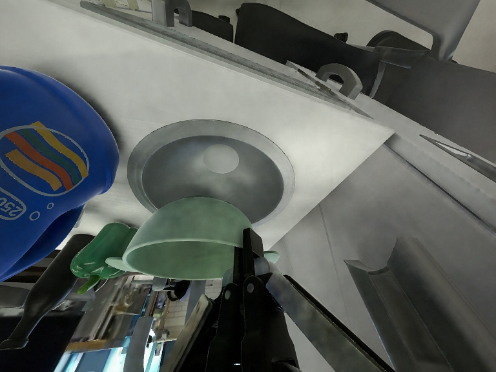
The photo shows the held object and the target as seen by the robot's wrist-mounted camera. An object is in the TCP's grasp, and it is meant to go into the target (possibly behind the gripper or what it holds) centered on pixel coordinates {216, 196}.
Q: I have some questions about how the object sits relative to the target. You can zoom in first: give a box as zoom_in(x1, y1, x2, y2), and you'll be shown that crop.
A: zoom_in(80, 40, 360, 320)
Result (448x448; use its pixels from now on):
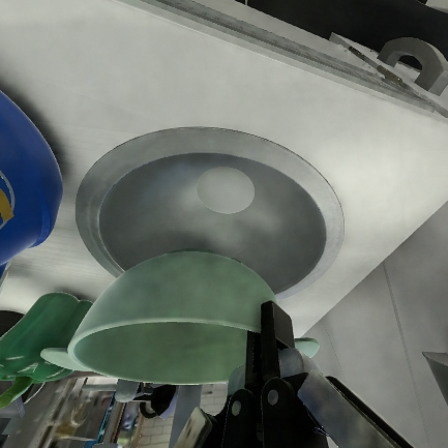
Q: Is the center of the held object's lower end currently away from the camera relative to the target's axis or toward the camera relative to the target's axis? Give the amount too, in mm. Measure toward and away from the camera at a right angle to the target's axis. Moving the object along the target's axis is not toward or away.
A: 30.5 mm away
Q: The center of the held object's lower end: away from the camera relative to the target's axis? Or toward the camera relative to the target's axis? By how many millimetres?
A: 30.5 mm away
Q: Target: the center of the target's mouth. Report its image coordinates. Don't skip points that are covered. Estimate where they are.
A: (219,251)
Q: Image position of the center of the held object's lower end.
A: (202,278)
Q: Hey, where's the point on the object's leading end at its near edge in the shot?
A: (205,247)
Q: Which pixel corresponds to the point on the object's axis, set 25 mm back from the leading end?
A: (196,310)
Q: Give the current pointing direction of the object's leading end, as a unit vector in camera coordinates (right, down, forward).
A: [-0.05, -0.74, 0.67]
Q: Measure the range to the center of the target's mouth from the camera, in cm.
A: 16.5 cm
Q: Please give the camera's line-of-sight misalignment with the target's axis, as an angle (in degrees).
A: 51
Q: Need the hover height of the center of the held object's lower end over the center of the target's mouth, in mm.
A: 2.6
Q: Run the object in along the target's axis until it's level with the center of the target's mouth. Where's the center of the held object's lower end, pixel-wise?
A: (202,275)
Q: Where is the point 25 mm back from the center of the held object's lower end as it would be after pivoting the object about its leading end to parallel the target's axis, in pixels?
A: (197,310)
